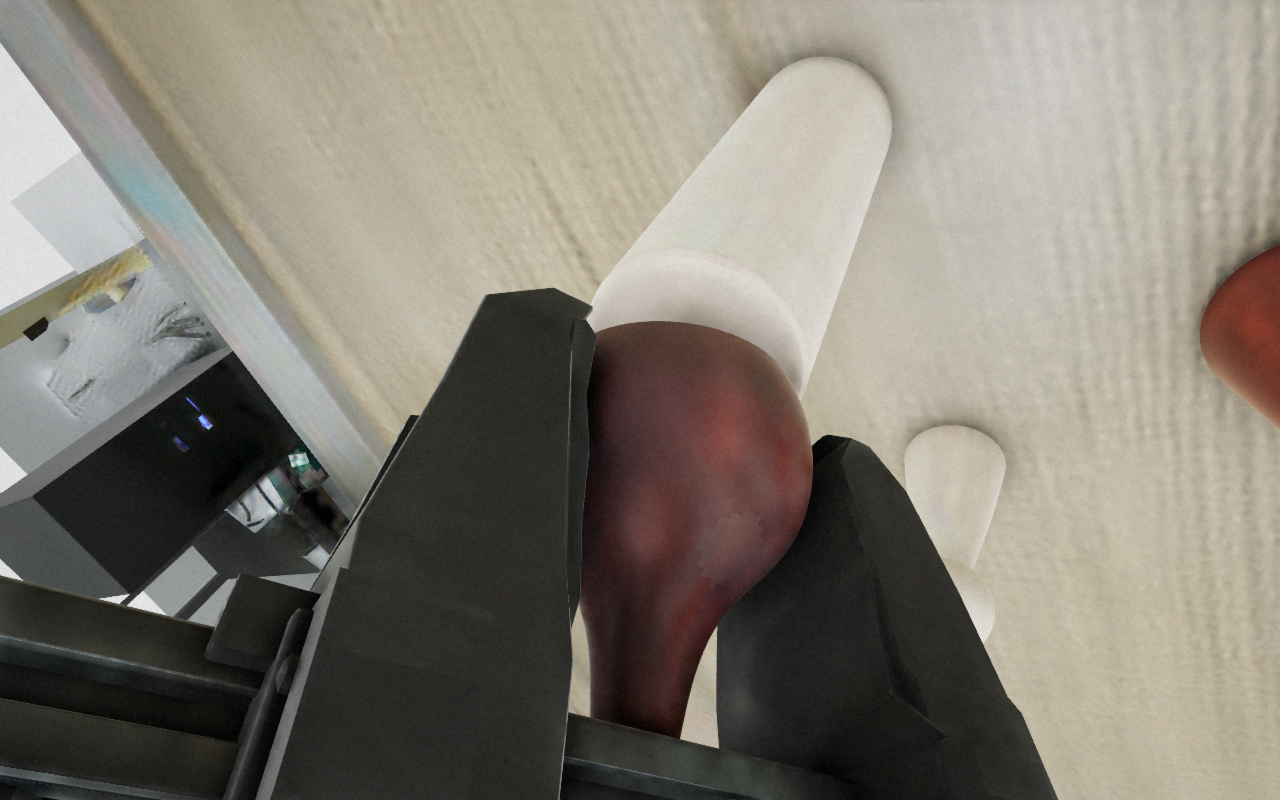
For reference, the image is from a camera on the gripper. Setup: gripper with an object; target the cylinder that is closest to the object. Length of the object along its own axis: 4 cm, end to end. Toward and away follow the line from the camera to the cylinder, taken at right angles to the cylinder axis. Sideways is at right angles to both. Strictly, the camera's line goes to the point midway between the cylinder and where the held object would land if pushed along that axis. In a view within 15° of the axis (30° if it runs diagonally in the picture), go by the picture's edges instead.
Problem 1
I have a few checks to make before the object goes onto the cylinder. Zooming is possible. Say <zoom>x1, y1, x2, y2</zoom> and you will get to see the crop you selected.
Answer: <zoom>330, 60, 1070, 800</zoom>
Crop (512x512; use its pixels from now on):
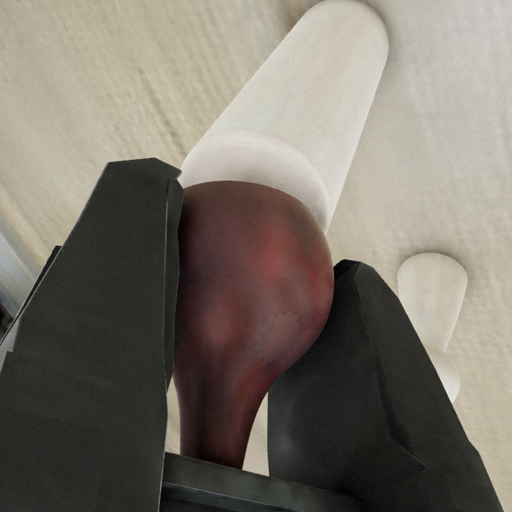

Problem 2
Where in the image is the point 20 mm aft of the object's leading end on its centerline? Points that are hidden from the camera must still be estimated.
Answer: [225, 341]

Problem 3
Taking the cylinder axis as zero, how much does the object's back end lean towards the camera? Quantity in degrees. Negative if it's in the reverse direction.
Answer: -14

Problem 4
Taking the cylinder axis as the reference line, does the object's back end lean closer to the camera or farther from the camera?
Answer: Farther

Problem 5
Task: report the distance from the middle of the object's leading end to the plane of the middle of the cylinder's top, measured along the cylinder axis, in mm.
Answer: 7

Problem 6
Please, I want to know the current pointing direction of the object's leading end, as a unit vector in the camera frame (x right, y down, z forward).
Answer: [0.12, -0.84, 0.53]

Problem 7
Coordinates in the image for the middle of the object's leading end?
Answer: [237, 231]

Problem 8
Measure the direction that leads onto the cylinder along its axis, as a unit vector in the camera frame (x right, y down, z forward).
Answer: [0.35, -0.58, 0.74]

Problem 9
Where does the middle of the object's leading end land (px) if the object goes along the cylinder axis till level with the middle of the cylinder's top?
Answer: [250, 208]

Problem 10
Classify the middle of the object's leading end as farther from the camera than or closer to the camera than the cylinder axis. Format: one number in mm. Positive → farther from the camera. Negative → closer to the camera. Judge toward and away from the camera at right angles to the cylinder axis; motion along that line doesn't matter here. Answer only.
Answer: 0

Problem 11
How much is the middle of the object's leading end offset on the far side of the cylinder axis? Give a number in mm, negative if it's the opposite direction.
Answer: 0

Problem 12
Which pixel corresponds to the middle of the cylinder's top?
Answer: [248, 208]

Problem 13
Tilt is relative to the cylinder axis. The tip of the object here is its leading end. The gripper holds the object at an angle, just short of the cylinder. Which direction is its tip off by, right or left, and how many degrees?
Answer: Left, 19 degrees

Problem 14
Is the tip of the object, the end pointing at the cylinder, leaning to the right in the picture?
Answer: No

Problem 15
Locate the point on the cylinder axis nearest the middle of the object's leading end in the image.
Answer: [235, 231]
